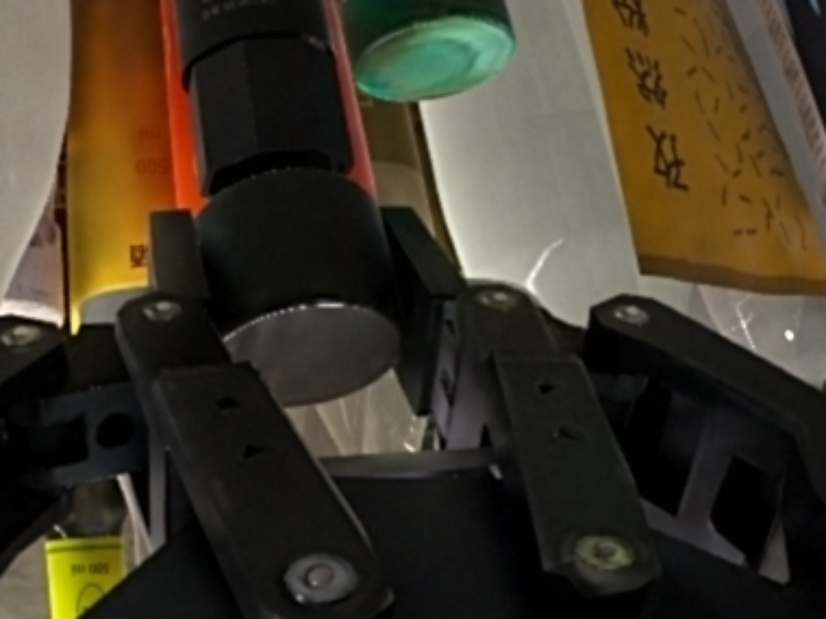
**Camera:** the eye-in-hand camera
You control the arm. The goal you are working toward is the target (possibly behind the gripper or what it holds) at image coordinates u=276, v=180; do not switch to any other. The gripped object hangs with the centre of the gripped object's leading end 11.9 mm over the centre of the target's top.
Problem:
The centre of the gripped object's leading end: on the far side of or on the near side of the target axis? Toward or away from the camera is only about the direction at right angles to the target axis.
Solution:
near side
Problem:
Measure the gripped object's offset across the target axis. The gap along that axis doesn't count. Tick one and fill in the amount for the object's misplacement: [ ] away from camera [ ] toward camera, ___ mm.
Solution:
Toward camera, 4 mm
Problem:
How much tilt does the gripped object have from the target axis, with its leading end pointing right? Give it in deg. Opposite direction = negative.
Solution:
-2
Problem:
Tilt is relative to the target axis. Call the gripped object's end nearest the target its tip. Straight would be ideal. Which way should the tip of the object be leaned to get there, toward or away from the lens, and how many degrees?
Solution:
Toward the lens, 18°
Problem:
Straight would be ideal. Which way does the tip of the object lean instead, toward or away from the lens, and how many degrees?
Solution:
Away from the lens, 18°
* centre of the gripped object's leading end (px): (283, 234)
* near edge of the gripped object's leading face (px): (272, 169)
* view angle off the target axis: 67°
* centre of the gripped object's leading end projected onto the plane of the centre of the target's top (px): (274, 172)
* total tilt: 18°
